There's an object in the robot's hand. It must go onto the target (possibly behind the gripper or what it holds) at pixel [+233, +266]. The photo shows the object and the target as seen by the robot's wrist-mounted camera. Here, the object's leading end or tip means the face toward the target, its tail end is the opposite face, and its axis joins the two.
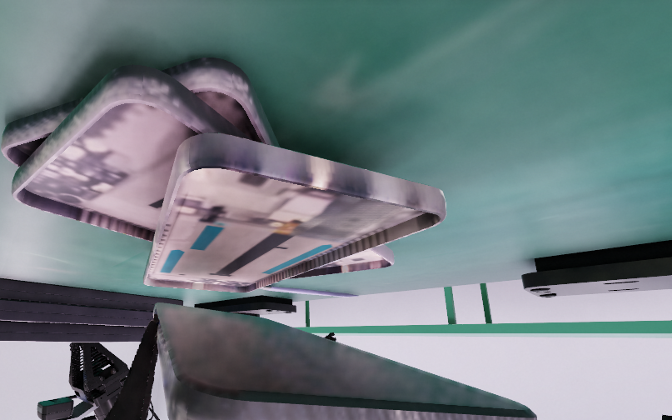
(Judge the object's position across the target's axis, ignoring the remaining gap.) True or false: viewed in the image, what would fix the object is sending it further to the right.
False
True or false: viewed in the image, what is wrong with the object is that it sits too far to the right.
True
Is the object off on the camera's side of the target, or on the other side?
the camera's side
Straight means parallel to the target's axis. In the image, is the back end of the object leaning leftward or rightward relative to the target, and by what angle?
Leftward, 8°
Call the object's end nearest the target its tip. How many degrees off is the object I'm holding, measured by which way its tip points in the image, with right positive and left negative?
8°
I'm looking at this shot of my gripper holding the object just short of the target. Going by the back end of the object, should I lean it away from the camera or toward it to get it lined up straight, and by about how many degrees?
Toward the camera, 8°
